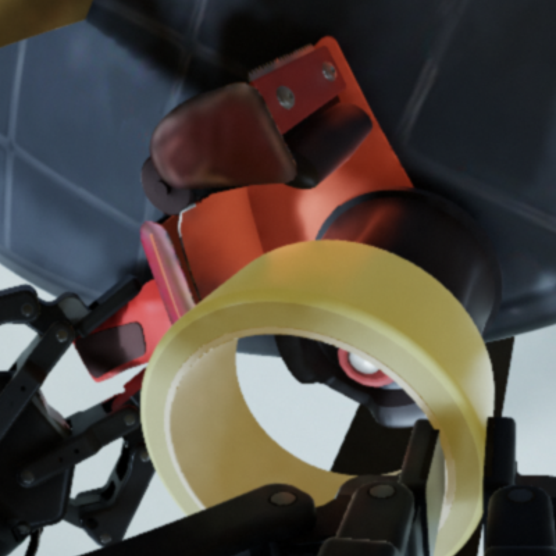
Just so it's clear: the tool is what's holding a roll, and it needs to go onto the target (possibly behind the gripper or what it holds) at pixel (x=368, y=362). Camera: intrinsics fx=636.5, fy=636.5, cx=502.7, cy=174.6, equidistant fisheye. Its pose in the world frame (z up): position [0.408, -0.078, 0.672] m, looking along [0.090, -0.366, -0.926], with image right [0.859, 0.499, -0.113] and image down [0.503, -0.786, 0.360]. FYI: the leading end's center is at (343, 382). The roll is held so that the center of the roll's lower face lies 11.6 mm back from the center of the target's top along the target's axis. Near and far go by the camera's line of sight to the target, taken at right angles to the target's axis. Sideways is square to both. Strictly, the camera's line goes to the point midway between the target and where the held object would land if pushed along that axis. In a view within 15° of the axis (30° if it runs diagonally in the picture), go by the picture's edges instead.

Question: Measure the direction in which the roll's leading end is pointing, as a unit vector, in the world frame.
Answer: [0.01, -0.23, -0.97]

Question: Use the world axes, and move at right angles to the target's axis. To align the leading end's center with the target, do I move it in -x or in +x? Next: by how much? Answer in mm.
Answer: +x, 4.3 mm

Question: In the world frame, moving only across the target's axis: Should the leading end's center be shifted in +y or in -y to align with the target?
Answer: +y

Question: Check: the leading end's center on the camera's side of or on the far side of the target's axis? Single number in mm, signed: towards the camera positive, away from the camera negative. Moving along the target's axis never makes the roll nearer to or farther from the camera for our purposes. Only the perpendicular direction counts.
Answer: -2.4

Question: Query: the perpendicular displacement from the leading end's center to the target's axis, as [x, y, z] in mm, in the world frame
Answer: [4.3, 2.7, 0.0]

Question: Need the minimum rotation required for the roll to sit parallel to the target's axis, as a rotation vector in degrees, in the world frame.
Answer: [13, 1, 0]

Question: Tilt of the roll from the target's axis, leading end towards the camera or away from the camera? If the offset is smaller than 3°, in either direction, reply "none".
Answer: away

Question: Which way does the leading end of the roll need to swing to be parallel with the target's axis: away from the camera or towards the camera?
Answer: towards

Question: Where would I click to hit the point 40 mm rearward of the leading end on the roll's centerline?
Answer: (310, 448)

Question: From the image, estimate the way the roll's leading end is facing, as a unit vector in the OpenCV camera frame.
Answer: [0.01, -0.16, 0.99]

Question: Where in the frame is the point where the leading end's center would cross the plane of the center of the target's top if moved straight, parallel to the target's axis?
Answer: (354, 361)
